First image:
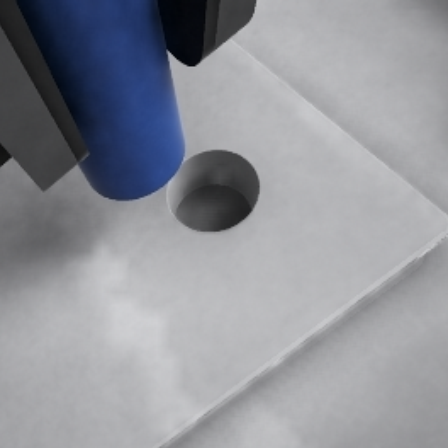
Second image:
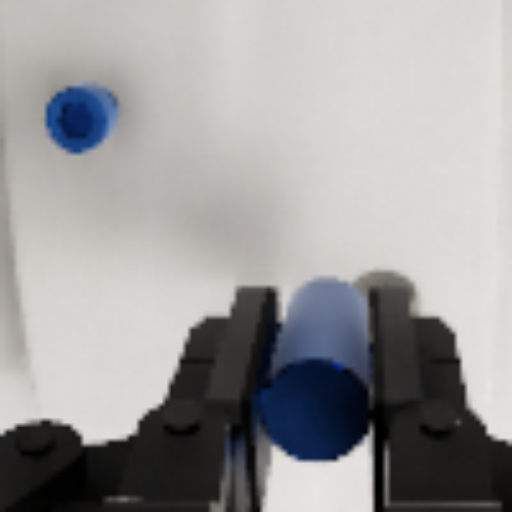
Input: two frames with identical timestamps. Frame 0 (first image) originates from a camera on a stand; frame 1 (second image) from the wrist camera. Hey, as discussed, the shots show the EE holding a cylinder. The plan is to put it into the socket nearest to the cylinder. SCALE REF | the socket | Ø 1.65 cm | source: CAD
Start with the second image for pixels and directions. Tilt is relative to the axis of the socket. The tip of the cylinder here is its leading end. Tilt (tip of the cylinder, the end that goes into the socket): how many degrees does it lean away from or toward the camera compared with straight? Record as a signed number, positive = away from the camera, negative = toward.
6.5°
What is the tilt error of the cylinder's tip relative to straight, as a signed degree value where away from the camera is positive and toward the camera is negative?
+6.5°
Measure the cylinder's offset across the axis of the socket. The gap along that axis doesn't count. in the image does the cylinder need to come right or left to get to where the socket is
right
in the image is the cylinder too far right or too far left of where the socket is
too far left
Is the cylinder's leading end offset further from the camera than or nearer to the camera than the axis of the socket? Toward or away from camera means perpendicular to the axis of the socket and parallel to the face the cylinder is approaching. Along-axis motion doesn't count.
Nearer
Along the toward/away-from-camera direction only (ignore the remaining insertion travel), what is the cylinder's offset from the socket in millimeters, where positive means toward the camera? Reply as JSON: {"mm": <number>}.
{"mm": 4.9}
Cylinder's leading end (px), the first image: (133, 156)
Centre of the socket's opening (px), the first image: (211, 190)
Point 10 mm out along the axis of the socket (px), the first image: (211, 161)
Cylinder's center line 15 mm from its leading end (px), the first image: (103, 80)
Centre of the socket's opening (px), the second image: (381, 306)
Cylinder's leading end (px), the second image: (327, 317)
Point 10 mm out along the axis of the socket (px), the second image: (382, 325)
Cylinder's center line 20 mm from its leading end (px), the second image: (323, 349)
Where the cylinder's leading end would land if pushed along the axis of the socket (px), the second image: (330, 284)
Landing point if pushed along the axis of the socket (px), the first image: (150, 207)
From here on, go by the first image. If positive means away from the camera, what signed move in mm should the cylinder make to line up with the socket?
+0.7 mm
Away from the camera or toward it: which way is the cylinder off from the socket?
toward
